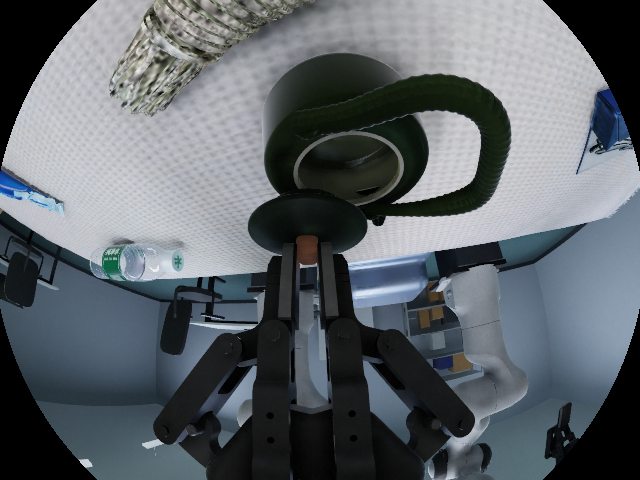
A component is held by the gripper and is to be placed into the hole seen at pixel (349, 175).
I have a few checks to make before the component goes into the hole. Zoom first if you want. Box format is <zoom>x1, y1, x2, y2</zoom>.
<zoom>170, 10, 480, 320</zoom>
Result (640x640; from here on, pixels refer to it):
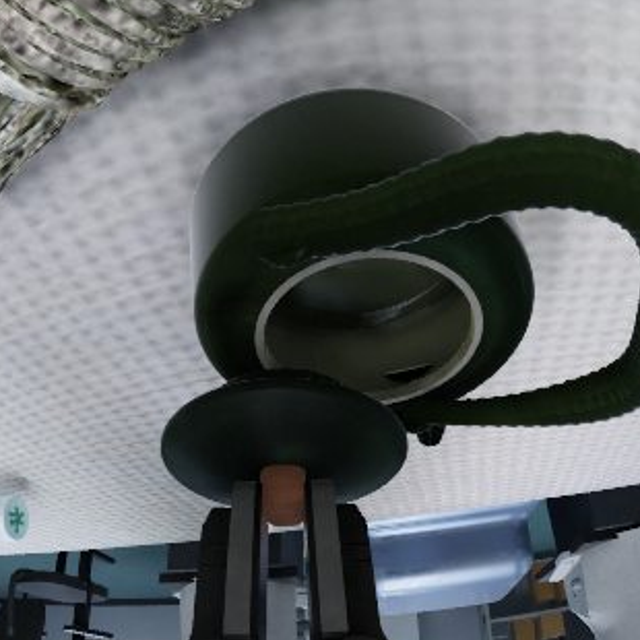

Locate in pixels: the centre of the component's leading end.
(284, 419)

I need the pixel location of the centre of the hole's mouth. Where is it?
(370, 342)

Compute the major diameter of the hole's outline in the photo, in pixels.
212

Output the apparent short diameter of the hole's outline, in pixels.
141

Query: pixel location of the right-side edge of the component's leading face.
(364, 414)

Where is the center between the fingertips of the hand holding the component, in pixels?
(285, 526)

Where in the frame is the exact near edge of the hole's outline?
(374, 258)

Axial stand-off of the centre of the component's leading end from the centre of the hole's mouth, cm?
1.10 cm

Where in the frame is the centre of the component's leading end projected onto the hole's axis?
(375, 377)

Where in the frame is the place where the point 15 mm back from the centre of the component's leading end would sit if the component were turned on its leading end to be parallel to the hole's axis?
(284, 471)

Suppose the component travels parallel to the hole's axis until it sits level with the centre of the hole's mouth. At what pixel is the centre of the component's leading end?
(283, 386)

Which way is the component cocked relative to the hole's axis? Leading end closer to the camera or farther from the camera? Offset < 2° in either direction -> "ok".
ok

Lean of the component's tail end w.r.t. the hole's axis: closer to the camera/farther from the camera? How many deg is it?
1° closer

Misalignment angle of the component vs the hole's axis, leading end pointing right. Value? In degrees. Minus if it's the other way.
0

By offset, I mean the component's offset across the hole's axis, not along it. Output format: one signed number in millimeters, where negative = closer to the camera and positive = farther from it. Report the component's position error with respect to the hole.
15.5

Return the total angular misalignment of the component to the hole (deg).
1
